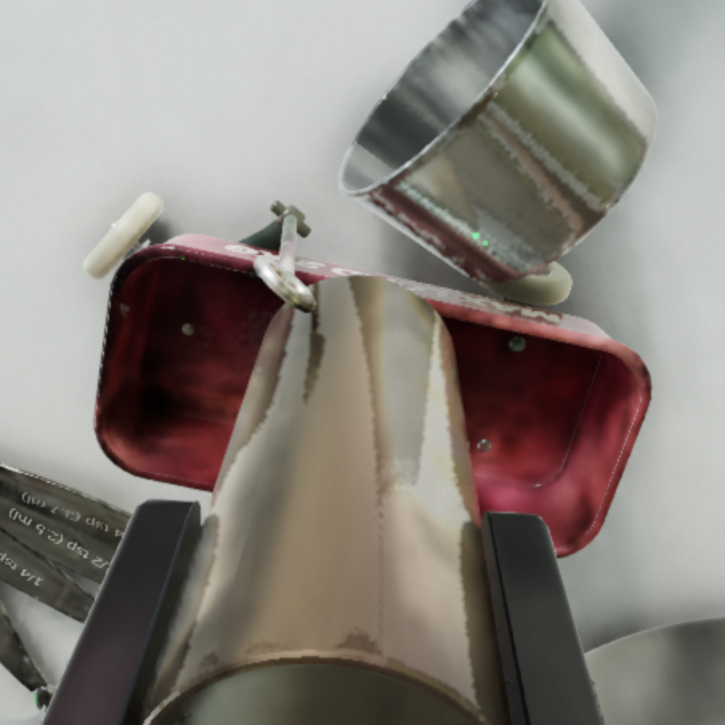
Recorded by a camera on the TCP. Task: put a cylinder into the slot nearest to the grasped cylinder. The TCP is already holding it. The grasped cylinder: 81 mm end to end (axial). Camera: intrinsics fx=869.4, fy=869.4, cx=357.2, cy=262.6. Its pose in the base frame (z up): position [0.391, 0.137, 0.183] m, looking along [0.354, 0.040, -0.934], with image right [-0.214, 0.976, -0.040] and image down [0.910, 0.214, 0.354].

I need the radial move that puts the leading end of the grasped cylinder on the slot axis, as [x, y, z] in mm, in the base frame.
[13.7, 4.4, 0.0]

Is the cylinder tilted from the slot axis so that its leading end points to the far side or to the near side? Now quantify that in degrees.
Far side, 1.0°

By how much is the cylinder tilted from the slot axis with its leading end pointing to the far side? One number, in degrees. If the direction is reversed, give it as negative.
1.0

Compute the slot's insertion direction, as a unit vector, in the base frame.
[0.00, 0.00, -1.00]

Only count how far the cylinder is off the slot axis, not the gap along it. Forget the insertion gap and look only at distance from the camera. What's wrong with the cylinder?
Too close to the camera.

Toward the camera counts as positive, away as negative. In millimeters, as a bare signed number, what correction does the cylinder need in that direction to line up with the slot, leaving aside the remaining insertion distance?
-14.2

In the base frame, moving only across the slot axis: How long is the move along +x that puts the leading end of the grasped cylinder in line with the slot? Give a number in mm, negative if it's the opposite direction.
13.7

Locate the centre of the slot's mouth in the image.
[366, 414]

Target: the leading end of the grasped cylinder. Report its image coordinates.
[357, 364]

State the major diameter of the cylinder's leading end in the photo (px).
195 px

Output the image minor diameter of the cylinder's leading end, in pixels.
175 px

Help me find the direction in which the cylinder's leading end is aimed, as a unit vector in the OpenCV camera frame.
[0.04, -0.34, 0.94]

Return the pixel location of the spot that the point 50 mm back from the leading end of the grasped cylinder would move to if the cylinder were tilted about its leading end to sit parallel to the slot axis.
[340, 566]

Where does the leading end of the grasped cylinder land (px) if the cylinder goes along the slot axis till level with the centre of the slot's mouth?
[359, 343]
